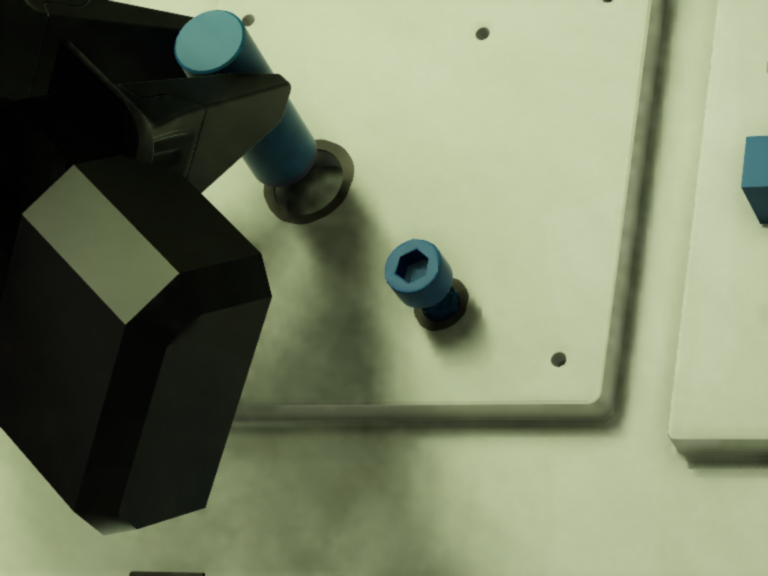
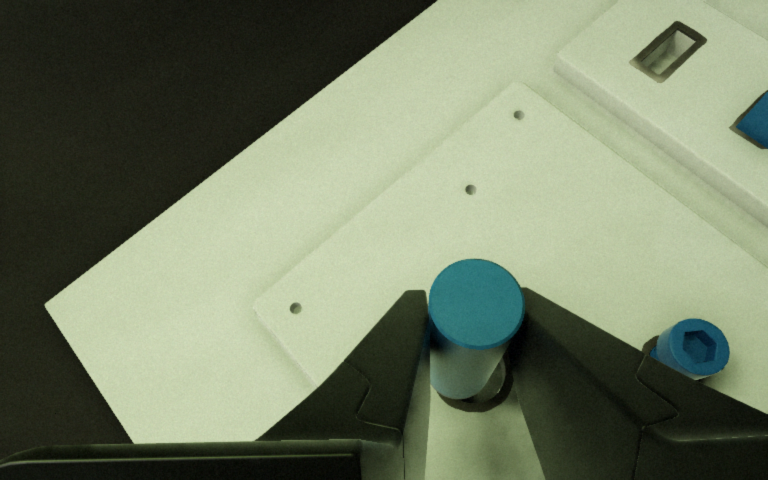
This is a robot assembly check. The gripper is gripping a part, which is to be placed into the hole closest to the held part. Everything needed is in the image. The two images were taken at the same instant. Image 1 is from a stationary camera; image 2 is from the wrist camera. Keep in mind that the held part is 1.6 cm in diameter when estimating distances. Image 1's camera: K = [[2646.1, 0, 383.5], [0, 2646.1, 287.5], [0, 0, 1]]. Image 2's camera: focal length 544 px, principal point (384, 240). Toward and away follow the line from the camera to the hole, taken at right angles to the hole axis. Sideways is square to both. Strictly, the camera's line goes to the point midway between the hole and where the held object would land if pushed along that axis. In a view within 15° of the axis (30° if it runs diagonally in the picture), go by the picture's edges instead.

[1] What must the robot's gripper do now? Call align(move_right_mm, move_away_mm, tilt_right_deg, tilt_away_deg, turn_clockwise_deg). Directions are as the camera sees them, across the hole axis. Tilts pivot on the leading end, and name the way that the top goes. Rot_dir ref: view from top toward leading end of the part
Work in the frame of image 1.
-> align(0.8, -4.2, -4, 1, 0)
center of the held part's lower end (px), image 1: (284, 157)
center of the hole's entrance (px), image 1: (308, 181)
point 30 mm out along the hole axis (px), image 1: (256, 116)
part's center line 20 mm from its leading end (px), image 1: (254, 111)
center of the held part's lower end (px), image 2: (456, 366)
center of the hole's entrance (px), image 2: (472, 369)
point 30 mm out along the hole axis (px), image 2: (481, 346)
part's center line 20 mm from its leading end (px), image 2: (463, 345)
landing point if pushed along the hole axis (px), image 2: (455, 370)
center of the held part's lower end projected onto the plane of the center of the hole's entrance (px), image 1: (296, 172)
